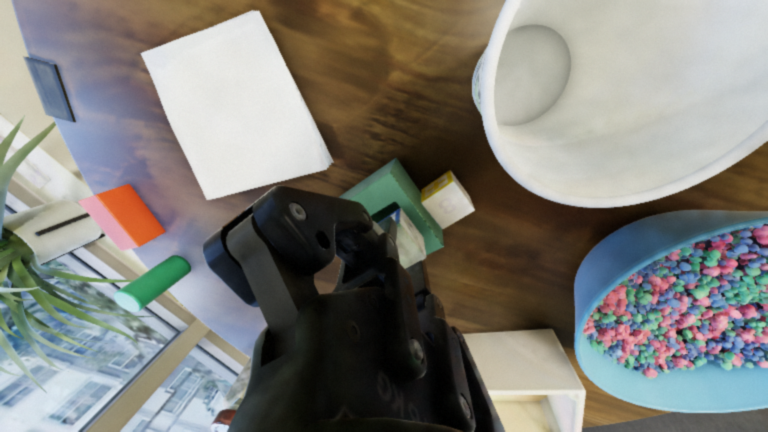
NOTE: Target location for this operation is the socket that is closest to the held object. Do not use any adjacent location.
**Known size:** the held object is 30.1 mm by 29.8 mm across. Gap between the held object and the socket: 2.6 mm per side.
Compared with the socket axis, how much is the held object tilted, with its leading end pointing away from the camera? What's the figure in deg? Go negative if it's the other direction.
8
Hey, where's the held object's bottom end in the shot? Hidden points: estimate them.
(396, 232)
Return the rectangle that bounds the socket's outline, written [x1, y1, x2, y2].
[358, 200, 421, 255]
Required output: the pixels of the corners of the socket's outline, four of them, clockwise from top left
(358, 222), (395, 200), (421, 236), (385, 255)
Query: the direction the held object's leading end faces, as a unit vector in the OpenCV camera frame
[0.09, -0.34, 0.94]
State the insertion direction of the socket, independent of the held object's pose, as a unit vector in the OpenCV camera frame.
[0.15, -0.45, 0.88]
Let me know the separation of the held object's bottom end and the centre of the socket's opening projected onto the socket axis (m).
0.0032 m
